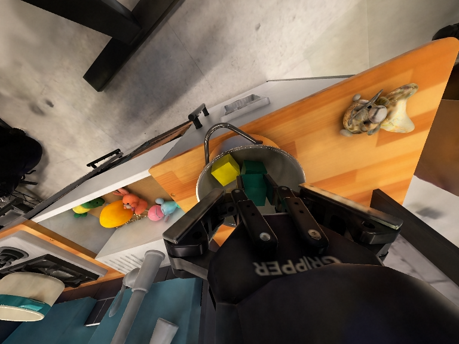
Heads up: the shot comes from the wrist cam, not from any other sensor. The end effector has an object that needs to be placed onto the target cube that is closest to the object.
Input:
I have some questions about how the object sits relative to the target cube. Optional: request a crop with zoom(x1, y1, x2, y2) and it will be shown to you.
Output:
zoom(200, 130, 300, 230)
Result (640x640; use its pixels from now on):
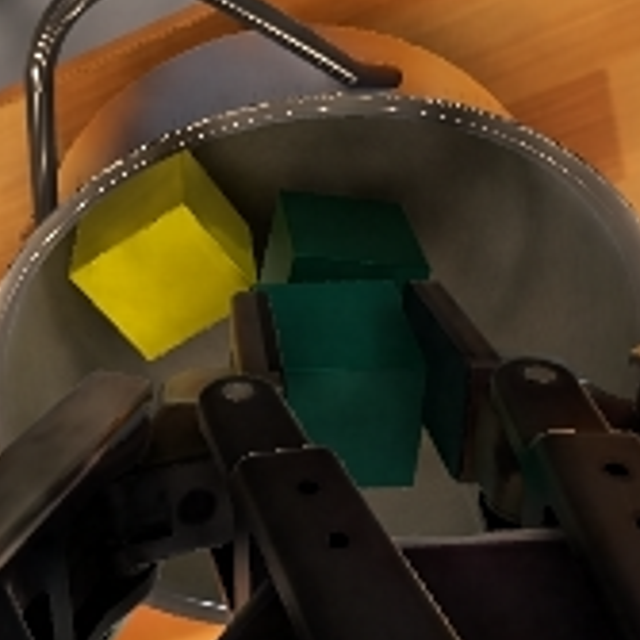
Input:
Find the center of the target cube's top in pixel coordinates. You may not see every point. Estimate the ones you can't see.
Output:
(347, 318)
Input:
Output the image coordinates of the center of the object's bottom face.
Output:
(317, 339)
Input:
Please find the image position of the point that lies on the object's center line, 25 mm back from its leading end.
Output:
(340, 417)
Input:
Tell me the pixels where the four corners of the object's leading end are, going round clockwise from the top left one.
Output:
(249, 283), (393, 278), (379, 391), (247, 396)
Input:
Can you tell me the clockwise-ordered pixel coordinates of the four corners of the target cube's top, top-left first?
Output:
(294, 253), (433, 269), (396, 377), (267, 365)
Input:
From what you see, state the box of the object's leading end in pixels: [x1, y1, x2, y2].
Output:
[247, 278, 393, 396]
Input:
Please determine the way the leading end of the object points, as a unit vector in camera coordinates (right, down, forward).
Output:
[-0.04, -0.51, 0.86]
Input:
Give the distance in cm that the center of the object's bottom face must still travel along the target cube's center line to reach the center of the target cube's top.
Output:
0.44 cm
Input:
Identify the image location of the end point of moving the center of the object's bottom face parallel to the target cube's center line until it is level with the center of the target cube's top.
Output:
(314, 327)
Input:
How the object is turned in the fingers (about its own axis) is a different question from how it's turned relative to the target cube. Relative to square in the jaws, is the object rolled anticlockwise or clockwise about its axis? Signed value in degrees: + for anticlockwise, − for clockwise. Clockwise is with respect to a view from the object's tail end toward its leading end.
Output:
-1
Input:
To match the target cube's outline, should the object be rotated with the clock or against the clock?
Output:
with
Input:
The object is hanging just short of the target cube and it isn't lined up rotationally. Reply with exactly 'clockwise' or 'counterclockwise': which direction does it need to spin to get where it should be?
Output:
clockwise
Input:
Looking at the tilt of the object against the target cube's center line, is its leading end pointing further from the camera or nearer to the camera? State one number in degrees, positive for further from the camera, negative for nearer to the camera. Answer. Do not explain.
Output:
2
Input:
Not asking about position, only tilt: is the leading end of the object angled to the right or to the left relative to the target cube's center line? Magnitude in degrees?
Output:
left, 2 degrees
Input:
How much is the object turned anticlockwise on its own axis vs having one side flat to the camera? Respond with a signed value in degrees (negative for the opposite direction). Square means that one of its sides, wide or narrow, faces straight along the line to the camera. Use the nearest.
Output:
-17
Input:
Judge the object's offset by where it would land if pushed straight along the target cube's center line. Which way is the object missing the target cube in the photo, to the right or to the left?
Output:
It's missing it to the left.
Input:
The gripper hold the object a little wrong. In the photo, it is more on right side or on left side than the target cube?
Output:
Left side
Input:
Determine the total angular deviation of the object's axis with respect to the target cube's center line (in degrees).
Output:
3 degrees
